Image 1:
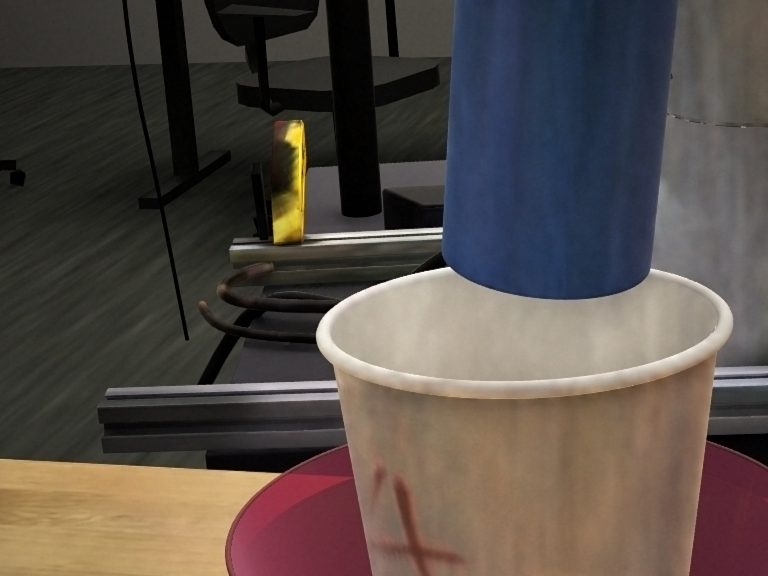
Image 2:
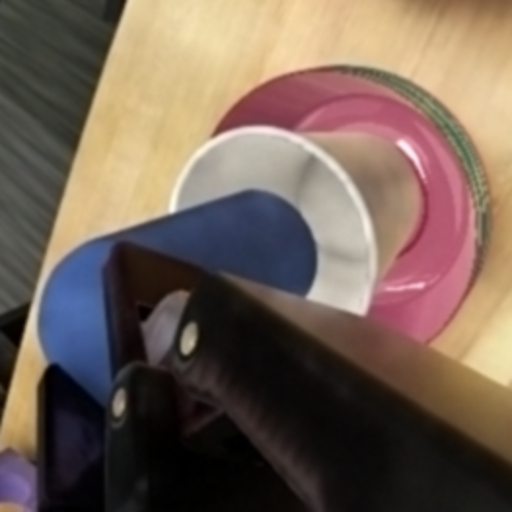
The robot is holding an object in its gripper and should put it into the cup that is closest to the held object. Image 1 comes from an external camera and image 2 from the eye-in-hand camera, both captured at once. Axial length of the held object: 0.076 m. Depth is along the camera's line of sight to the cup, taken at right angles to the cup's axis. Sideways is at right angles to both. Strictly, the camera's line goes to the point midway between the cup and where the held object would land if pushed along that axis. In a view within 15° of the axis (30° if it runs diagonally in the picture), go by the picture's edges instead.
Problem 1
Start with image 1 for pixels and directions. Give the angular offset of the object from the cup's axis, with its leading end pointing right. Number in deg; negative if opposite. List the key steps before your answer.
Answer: Leading end at (545, 261)
30 mm back along its center line: (560, 110)
If it were straight, that would be at (542, 106)
The difference has a component of 17.9 px right
At about 5.43 px/mm, that's 17.9 / 5.43 = 3.3 mm
Its rear end leans asin(3.3 / 30) = 6° that way, so its leading end points left
Answer: -6
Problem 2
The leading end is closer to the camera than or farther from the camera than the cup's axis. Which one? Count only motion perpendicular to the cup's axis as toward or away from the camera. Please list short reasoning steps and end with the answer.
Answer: Image 1: leading end at (545, 261), cup at (522, 314)
Image 2: leading end at (256, 254), cup at (262, 252)
Let g be the gap along the axis, d the offset away from image 1's camera, and s the offset to the right in image 1
s ≈ 4.7 mm
In image 1 it looks 10.2 mm out along the axis: 0.95 g + 0.31 d = 10.2
In image 2 it looks -0.5 mm across the axis (down is positive): -0.78 d - 0.62 s = -0.5
Solving: g = 11.7 mm, d = -3.1 mm
Answer: Closer
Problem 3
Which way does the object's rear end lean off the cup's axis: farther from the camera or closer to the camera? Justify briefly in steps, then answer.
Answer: If it were straight, the object would be seen about 74° from end-on
It's seen about 69° from end-on
Its rear end leans 74 - 69 = 5° closer to the camera, so its leading end points farther from the camera
Answer: Closer
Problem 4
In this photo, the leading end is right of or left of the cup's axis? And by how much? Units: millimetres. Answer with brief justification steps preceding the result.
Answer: Leading end at (545, 261), cup at (522, 314)
Gap along the axis ≈ 11.8 mm
Pushed straight in, it lands at (547, 319)
Its miss has a component of 24.4 px right
Scale that way ≈ 5.16 px/mm
Offset = 24.4 / 5.16 = 4.7 mm
Answer: 4.7 mm right
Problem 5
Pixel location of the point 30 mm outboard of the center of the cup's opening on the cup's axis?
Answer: (518, 165)
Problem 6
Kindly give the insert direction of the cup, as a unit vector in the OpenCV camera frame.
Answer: [0.05, 0.95, 0.30]
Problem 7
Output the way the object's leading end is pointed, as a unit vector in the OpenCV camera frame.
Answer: [-0.05, 0.92, 0.38]
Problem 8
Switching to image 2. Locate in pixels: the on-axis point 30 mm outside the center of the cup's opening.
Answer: (211, 281)
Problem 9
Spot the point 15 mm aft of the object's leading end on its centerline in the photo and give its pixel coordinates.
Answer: (235, 265)
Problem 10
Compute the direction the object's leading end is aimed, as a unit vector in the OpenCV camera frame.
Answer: [0.45, -0.11, 0.88]
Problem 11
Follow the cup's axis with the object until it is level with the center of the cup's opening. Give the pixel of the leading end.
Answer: (274, 244)
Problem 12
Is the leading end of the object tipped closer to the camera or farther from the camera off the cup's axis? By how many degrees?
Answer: 8° farther
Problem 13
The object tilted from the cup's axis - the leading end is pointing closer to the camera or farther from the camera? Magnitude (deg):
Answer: 8° farther
